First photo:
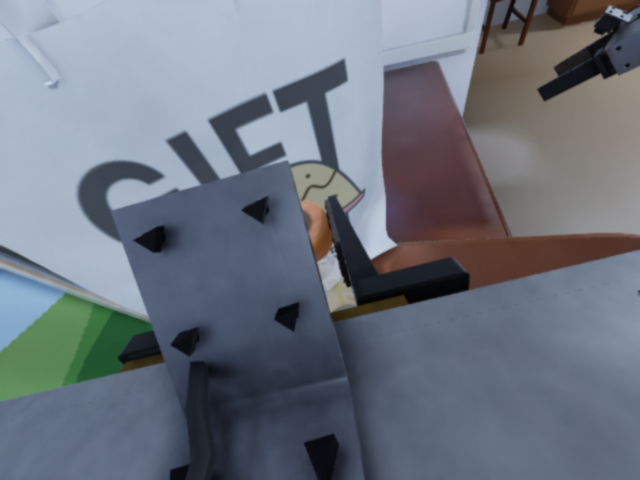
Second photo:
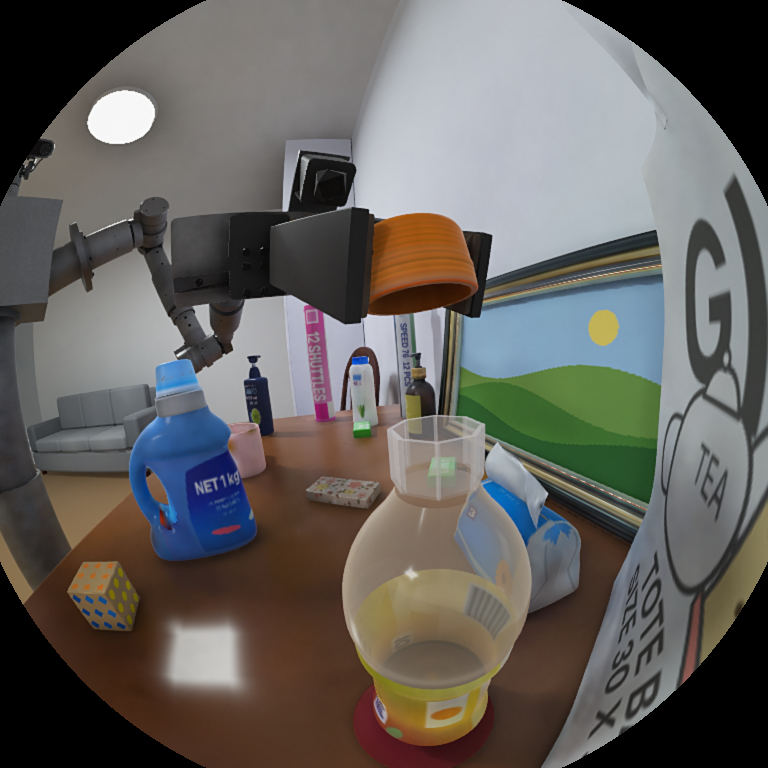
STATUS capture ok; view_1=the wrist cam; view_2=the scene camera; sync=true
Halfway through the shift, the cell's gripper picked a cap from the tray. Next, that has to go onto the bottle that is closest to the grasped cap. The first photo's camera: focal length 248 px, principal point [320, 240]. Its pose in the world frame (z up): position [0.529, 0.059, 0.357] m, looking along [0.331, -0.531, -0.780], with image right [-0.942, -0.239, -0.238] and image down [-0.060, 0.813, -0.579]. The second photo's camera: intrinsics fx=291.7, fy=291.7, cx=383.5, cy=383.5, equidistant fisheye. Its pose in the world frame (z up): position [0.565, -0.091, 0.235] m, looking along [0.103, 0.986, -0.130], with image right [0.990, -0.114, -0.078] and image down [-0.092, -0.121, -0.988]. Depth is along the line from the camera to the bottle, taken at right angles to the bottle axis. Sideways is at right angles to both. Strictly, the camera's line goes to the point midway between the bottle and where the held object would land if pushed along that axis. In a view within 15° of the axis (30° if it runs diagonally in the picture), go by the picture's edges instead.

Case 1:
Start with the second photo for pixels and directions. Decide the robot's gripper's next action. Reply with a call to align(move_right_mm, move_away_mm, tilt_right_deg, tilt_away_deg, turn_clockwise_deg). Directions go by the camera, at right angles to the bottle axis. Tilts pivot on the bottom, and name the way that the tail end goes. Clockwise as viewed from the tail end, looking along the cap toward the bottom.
align(2.2, -2.0, 6, -5, 0)
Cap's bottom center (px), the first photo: [306, 240]
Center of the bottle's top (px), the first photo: [318, 265]
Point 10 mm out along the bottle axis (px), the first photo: [315, 258]
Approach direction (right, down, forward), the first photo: [0.24, 0.58, 0.78]
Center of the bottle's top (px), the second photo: [436, 427]
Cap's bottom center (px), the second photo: [419, 300]
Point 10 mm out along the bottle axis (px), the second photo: [434, 390]
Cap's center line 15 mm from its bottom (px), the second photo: [409, 250]
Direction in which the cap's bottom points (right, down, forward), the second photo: [0.17, 0.99, 0.03]
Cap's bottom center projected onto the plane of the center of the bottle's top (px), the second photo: [428, 425]
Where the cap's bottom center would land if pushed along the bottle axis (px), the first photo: [320, 268]
